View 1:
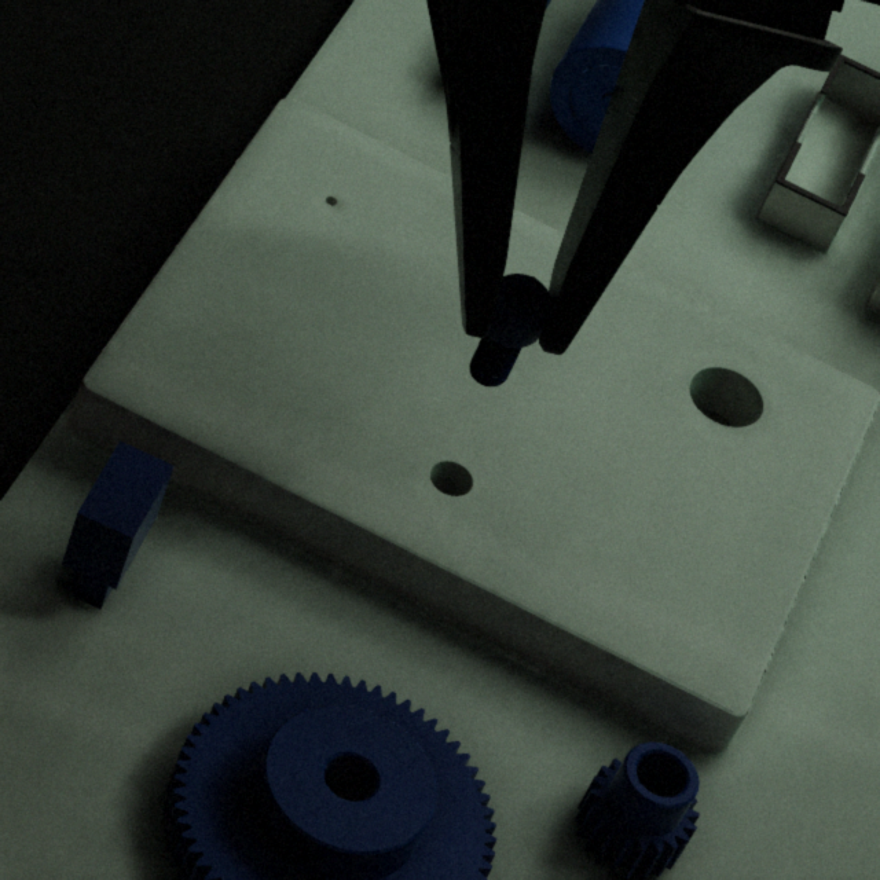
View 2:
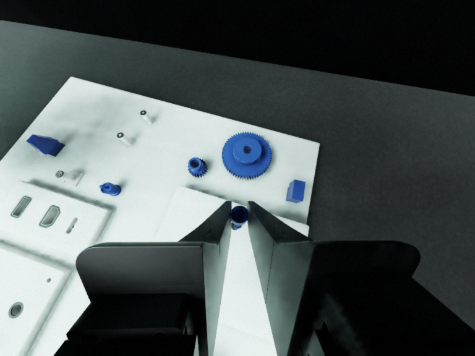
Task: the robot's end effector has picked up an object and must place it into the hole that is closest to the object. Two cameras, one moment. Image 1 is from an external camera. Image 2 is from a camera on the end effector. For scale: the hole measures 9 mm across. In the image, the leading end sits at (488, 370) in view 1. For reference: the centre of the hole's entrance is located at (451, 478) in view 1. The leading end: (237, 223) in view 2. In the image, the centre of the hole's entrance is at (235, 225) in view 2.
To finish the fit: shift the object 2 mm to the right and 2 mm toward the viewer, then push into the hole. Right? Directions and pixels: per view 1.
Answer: No. That move goes the wrong way. Swing the object's back end 13° away from the viewer, pivoting on its leading end. Shift the object 2 mm to the right and 2 mm away from the viewer. Then push it straight in.
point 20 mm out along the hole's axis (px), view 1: (478, 416)
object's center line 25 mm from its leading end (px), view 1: (518, 308)
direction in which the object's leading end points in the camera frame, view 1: [-0.21, 0.46, 0.86]
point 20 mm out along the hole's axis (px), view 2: (235, 225)
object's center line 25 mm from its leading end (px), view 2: (239, 215)
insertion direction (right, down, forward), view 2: [-0.01, 0.29, 0.96]
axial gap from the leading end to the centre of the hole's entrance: 35 mm
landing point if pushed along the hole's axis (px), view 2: (237, 224)
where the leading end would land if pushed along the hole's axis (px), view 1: (440, 481)
